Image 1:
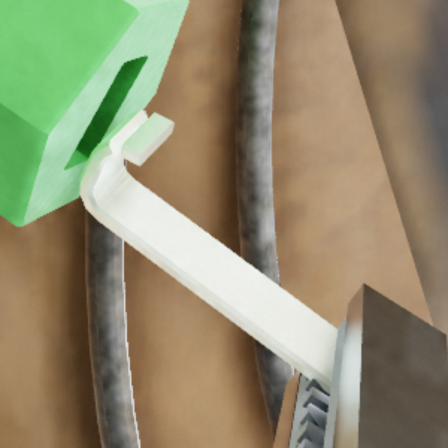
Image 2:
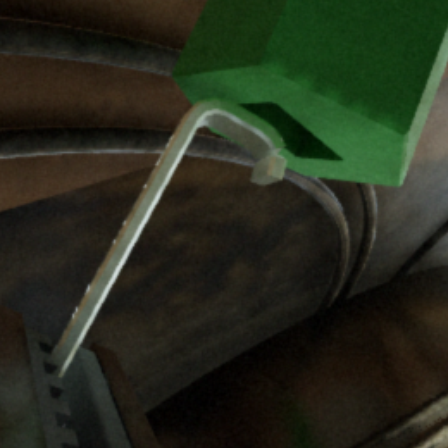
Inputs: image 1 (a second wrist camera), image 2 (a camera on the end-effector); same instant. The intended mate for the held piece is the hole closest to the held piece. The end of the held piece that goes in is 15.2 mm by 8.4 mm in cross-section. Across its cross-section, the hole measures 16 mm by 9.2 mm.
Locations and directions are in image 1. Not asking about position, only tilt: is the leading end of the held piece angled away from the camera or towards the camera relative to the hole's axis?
towards
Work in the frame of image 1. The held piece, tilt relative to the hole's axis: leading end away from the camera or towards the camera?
towards
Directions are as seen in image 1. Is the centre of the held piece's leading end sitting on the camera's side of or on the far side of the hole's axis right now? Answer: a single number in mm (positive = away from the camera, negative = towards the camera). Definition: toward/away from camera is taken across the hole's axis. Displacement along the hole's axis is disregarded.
5
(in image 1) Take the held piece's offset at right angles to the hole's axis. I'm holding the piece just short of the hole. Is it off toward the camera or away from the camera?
It's off away from the camera.
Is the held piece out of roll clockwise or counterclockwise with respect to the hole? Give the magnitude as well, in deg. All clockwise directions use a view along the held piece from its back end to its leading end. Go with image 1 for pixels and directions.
counterclockwise, 27 deg
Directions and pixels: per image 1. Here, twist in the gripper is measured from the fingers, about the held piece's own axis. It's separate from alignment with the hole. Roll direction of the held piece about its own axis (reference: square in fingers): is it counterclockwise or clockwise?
counterclockwise
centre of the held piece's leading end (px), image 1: (102, 148)
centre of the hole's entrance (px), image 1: (106, 112)
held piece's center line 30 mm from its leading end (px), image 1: (294, 289)
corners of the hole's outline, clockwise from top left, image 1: (123, 62), (150, 54), (91, 158), (62, 171)
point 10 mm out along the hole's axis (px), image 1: (172, 156)
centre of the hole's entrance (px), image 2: (287, 132)
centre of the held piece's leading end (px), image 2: (243, 119)
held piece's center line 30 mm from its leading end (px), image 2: (139, 318)
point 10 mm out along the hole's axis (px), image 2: (259, 197)
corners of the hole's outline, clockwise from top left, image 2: (227, 104), (274, 101), (345, 161), (296, 157)
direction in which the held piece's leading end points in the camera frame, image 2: [0.46, -0.87, 0.19]
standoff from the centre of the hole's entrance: 1 mm
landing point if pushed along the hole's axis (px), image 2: (246, 113)
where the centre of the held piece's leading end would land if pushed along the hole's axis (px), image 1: (96, 144)
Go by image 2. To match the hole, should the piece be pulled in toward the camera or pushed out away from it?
Pushed out
